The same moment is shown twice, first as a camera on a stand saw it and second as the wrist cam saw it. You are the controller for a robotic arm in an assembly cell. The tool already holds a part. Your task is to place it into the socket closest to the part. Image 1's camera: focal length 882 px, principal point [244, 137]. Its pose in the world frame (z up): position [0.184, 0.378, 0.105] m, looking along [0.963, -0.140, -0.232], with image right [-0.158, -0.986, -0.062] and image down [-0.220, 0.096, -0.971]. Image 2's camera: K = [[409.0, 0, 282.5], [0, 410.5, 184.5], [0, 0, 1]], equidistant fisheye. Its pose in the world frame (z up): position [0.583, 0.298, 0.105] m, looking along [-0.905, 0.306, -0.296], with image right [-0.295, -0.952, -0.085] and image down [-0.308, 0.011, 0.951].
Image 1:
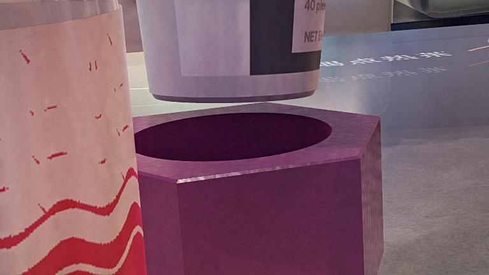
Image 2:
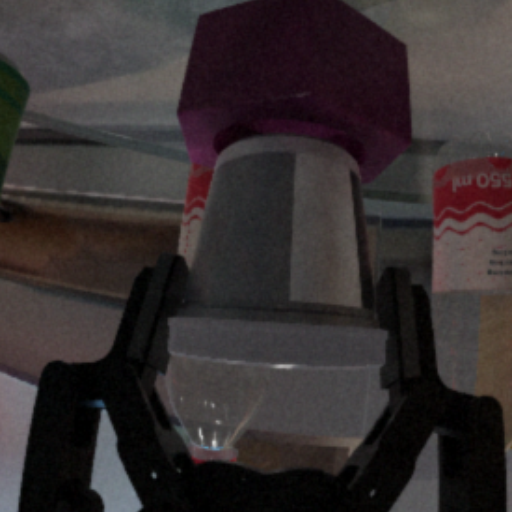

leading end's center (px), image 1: [233, 95]
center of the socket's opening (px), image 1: [229, 134]
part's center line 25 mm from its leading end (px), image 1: [231, 13]
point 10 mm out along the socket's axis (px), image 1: [227, 101]
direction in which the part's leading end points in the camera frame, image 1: [0.02, 0.99, 0.14]
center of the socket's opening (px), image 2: [289, 153]
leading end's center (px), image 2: [287, 166]
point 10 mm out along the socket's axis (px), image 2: [286, 177]
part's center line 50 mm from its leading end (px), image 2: [279, 306]
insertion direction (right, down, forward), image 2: [0.08, -0.95, 0.30]
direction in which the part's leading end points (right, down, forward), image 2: [0.06, -0.92, 0.39]
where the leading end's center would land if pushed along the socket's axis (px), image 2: [289, 142]
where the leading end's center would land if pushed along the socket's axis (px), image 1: [235, 125]
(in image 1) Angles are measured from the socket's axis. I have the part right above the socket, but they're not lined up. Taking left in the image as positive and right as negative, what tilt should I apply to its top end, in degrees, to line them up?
2.4°
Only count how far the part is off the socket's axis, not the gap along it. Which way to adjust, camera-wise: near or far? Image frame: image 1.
Near.
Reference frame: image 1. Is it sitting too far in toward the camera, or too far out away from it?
Too far out away from it
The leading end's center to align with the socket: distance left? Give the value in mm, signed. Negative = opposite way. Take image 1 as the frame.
2.2
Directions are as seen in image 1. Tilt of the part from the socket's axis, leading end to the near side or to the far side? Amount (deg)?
near side, 5.3°
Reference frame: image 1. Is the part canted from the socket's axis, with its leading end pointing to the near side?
yes
